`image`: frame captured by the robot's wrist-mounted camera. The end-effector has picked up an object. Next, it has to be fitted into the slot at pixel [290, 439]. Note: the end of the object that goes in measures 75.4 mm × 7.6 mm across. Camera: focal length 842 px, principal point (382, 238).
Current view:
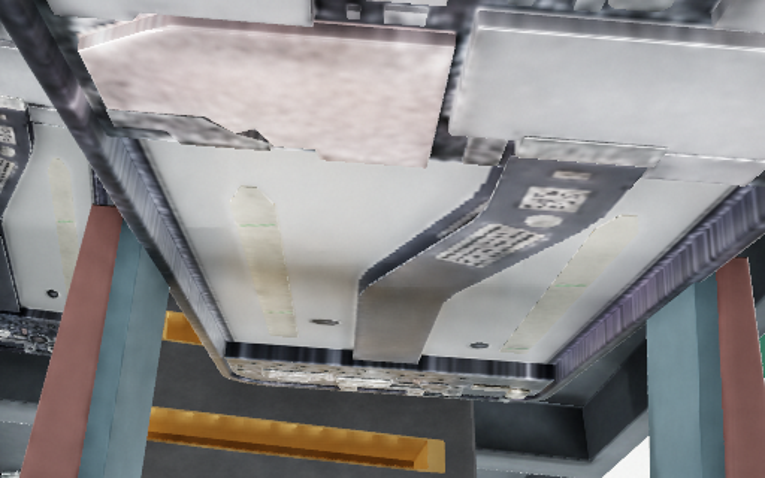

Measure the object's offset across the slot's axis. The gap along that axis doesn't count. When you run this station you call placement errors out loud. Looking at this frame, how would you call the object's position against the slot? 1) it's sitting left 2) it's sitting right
2
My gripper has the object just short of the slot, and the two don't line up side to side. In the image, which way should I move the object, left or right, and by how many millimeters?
Left, 16.1 mm
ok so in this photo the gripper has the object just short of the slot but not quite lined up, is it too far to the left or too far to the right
too far to the right
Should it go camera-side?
Yes.
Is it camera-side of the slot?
No.
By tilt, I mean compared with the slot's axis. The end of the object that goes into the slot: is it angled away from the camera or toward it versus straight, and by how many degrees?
Away from the camera, 18°
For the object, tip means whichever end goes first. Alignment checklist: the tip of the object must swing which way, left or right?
left
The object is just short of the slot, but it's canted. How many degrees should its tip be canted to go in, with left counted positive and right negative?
+4°
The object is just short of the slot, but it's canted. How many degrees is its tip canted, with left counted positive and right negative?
-4°
